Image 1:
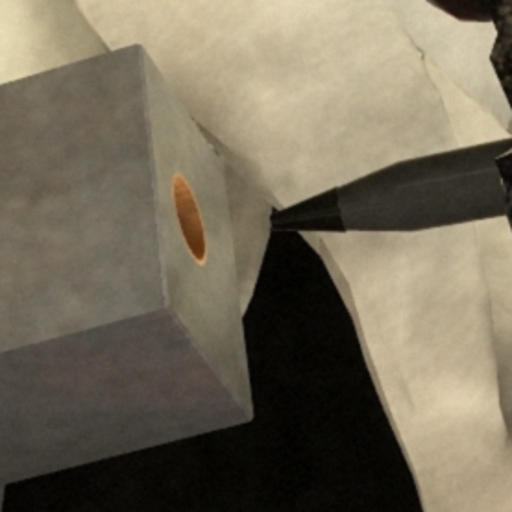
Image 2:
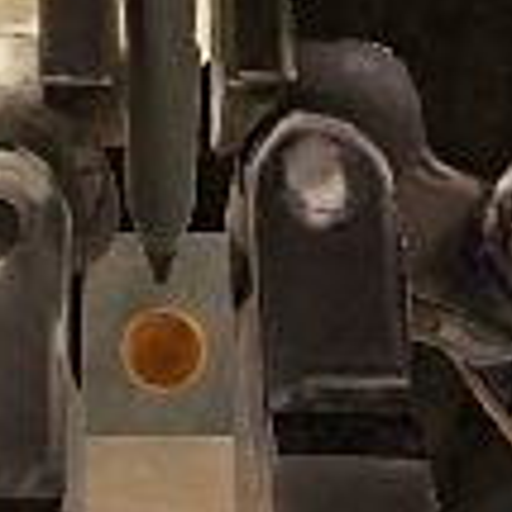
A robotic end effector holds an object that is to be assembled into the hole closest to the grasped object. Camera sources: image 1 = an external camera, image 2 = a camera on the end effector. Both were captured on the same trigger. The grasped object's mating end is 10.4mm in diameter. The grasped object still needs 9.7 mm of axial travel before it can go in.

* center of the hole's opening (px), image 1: (189, 218)
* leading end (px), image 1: (271, 222)
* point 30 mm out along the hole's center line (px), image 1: (396, 160)
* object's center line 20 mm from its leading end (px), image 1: (413, 195)
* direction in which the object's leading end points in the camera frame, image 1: [-0.96, 0.19, 0.20]
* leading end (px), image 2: (161, 279)
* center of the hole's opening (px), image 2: (163, 349)
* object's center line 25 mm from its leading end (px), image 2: (160, 172)
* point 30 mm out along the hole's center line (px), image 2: (164, 253)
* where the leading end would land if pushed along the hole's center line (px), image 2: (161, 308)
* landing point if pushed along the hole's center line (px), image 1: (206, 240)
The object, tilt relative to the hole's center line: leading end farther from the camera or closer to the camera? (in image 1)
closer
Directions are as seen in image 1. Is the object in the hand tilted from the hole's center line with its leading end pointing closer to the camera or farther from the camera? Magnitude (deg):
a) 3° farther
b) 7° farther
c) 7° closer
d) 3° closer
c
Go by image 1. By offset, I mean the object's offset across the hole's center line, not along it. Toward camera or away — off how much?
6 mm away from the camera.
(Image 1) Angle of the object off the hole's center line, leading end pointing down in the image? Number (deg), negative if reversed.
-5
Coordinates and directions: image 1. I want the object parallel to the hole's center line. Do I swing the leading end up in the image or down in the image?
down
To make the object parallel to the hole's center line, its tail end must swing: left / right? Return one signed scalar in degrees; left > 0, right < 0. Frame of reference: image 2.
0
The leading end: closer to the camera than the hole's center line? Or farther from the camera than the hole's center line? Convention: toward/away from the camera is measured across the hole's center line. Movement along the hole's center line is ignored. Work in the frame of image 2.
farther
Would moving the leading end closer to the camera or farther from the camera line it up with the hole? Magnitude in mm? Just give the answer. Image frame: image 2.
7 mm closer
